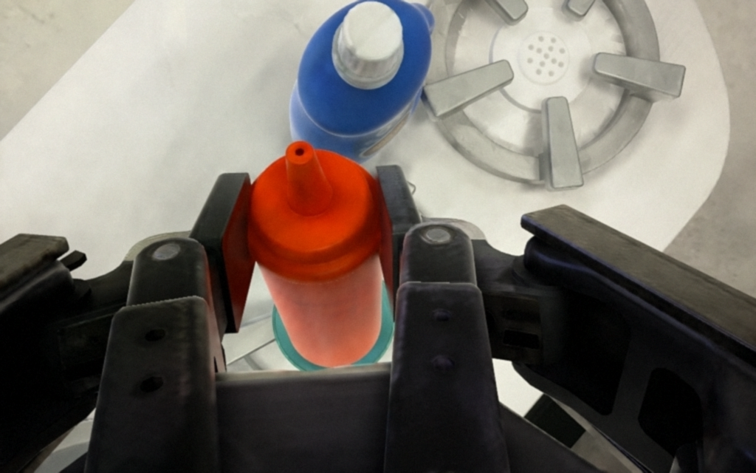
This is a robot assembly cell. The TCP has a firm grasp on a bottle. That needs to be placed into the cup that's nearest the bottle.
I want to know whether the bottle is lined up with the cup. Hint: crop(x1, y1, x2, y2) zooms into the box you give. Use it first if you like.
crop(100, 53, 520, 473)
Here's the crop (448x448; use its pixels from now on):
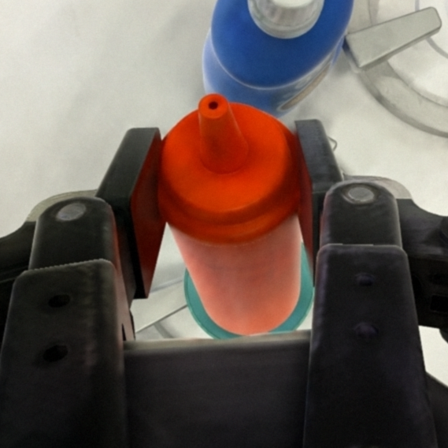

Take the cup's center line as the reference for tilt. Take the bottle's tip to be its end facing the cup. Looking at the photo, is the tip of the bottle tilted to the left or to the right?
To the right.

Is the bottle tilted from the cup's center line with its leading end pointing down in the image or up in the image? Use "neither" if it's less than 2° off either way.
down

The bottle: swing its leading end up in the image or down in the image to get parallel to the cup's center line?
up

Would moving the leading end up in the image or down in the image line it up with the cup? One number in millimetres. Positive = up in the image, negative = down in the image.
-0.4

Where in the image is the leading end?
(250, 286)

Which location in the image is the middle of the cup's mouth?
(250, 283)

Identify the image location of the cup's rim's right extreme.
(313, 282)

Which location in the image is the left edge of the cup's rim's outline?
(187, 284)

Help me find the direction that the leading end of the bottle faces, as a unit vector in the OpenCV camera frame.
[-0.01, 0.44, 0.90]

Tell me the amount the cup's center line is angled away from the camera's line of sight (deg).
9°

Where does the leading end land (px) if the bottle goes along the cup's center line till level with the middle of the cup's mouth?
(249, 281)

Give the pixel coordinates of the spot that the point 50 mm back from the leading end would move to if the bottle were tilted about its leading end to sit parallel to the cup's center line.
(253, 315)
